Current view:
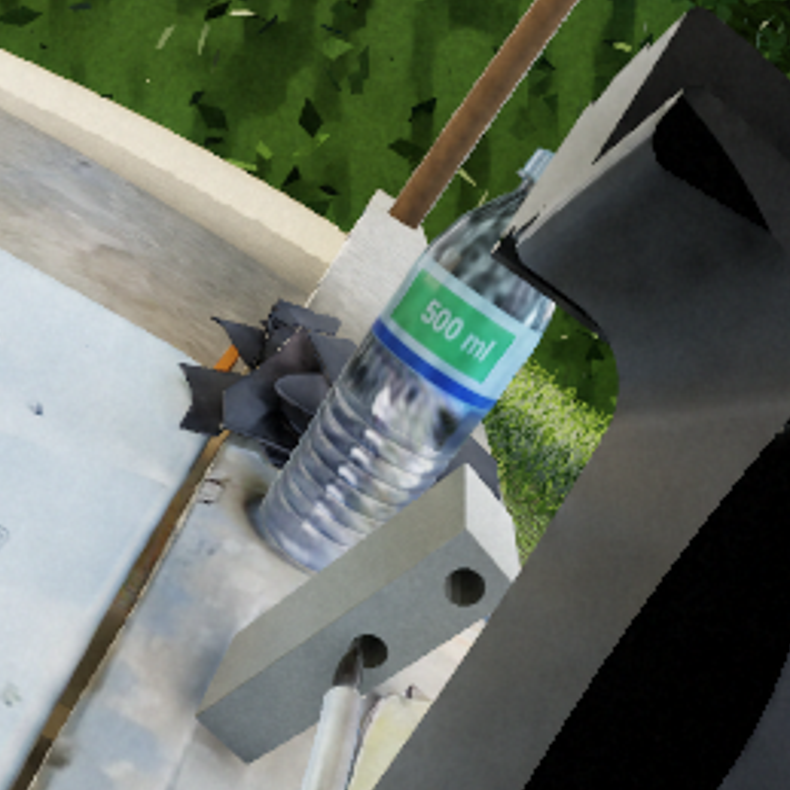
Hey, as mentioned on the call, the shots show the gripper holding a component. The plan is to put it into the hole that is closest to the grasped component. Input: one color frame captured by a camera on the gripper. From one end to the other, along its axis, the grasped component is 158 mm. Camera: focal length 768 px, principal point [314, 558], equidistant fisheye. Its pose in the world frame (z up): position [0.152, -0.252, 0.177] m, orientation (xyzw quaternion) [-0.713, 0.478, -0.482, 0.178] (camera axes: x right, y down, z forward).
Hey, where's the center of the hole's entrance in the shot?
[367, 651]

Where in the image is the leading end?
[355, 652]

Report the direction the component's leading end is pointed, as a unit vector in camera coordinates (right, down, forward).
[0.18, -0.44, 0.88]

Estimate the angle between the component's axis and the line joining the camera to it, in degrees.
34 degrees

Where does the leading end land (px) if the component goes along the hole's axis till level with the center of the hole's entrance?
[356, 648]

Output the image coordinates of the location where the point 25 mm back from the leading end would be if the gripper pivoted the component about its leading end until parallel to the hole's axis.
[342, 708]

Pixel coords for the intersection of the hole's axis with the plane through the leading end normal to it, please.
[367, 655]

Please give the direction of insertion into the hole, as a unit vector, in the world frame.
[0.99, -0.12, 0.00]

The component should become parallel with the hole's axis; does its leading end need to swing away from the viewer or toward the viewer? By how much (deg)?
toward, 1 degree

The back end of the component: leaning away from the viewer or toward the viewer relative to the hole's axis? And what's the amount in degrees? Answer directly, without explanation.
toward, 1 degree

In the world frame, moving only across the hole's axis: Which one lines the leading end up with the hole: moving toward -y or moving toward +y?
-y

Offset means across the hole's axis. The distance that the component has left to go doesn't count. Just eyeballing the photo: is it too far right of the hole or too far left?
It's too far left.

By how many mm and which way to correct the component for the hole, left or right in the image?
3.2 mm right

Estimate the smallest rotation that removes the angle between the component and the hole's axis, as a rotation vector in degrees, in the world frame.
[0, 0, 1]
